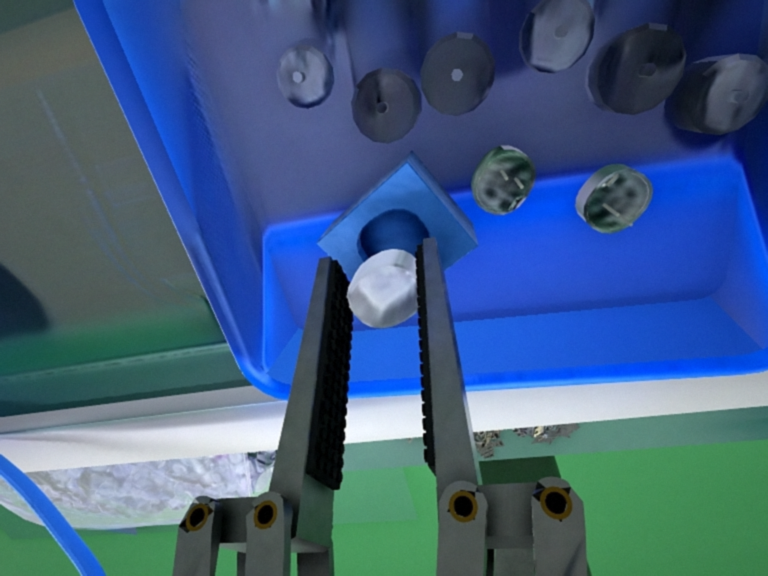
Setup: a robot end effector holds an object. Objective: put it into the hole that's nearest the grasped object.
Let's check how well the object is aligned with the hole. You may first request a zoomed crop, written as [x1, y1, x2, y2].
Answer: [300, 190, 500, 390]
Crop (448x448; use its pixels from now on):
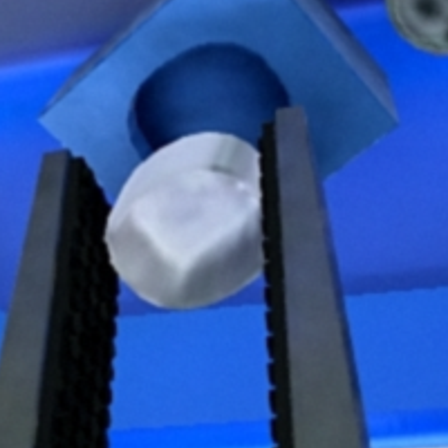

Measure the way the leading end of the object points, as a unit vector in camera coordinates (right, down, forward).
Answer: [0.13, -0.43, 0.89]

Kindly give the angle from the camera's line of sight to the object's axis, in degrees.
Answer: 26 degrees

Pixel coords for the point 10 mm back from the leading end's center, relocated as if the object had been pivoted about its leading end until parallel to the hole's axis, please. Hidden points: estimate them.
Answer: (194, 228)

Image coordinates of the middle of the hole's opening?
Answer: (207, 119)

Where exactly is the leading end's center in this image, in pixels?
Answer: (200, 202)

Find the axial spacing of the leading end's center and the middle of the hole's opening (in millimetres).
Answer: 15 mm

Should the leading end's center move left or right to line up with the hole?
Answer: left

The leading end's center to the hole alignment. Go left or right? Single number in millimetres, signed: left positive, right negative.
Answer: 3

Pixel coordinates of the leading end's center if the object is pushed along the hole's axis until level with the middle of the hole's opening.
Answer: (209, 170)

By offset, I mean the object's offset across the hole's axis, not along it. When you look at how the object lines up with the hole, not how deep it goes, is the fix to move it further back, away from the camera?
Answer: No

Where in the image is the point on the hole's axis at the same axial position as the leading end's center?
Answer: (199, 148)
